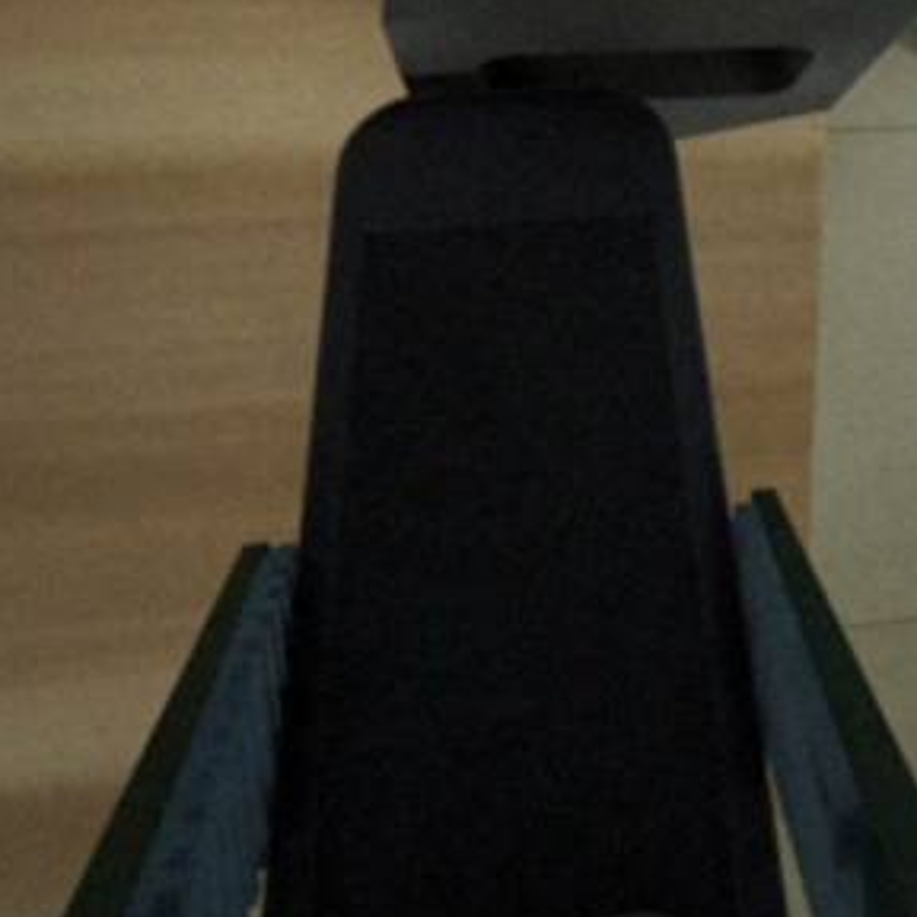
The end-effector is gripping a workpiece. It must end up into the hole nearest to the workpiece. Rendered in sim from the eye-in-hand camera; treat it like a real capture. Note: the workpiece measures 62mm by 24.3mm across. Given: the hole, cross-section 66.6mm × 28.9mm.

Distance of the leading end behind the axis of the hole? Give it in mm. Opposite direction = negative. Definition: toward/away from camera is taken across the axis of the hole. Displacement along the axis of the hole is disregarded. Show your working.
Leading end at (509,109), hole at (646,77)
Gap along the axis ≈ 5.3 mm
Pushed straight in, it lands at (509,84)
Its miss has a component of 0.7 px toward the viewer
Scale that way ≈ 1.71 px/mm
Offset = 0.7 / 1.71 = 0.4 mm
Answer: -0.4
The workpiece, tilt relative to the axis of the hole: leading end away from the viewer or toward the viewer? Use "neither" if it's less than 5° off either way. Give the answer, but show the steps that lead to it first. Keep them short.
If it were straight, the workpiece would be seen about 71° from end-on
It's seen about 58° from end-on
Its back end leans 71 - 58 = 13° toward the viewer, so its leading end points away from the viewer
Answer: away
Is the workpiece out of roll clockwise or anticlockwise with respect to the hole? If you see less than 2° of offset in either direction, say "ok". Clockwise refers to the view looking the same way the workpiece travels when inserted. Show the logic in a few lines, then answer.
Across its leading end, its midline runs from (397,116) to (618,103)
Matched to the hole, that would run from (397,114) to (618,105)
So it's rolled about 1° anticlockwise
Answer: ok
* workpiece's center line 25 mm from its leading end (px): (512,226)
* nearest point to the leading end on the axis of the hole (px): (648,101)
